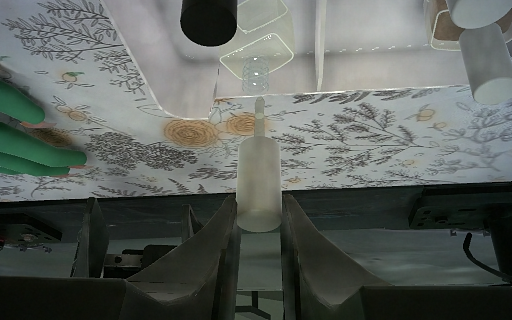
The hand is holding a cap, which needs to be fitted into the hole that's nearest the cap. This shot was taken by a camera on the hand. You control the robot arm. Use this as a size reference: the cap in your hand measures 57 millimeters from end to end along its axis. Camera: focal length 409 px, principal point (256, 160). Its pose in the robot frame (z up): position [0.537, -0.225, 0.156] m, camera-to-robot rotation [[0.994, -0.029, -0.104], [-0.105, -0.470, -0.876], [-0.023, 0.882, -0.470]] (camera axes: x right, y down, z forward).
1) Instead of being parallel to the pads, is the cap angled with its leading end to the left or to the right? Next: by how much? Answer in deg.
0°
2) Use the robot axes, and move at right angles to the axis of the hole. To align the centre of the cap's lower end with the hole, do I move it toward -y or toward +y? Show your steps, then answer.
Move to the right ≈ -1.9 mm, along [0.99, -0.12, 0.00]
Move further from the camera ≈ 2.1 mm, along [-0.12, -0.99, 0.00]
y: -1.9 × -0.12 + 2.1 × -0.99 = -1.9 mm
So: -y
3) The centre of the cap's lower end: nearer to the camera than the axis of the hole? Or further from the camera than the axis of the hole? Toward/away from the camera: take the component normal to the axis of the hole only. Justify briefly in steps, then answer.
Leading end at (259, 98), hole at (255, 89)
Gap along the axis ≈ 6.1 mm
Pushed straight in, it lands at (260, 86)
Its miss has a component of 3.1 px nearer to the camera
Scale that way ≈ 1.5 px/mm
Offset = 3.1 / 1.5 = 2.1 mm
So: Nearer
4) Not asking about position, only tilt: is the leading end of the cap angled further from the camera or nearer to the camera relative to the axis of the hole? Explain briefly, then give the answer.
Leading end at (259, 98)
50 mm back along its center line: (258, 202)
If it were straight, that would be at (257, 213)
The difference has a component of 8.7 px nearer to the camera
At about 1.07 px/mm, that's 8.7 / 1.07 = 8.1 mm
Its tail end leans asin(8.1 / 50) = 9° that way, so its leading end points further from the camera
So: Further
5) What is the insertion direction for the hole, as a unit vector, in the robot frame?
[0.00, 0.00, -1.00]
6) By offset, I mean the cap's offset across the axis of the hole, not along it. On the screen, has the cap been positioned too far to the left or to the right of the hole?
It has been positioned too far to the right.
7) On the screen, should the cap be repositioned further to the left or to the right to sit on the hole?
It should be repositioned further to the left.
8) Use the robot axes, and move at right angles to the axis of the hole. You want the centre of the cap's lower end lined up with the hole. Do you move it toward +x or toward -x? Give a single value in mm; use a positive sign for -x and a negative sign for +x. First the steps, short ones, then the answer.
Move to the right ≈ -1.9 mm, along [0.99, -0.12, 0.00]
Move further from the camera ≈ 2.1 mm, along [-0.12, -0.99, 0.00]
x: -1.9 × 0.99 + 2.1 × -0.12 = -2.1 mm
So: 2.1
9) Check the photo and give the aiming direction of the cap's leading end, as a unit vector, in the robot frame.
[-0.03, -0.16, -0.99]
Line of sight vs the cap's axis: 44°
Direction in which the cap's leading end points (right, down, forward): [0.01, -0.79, 0.61]
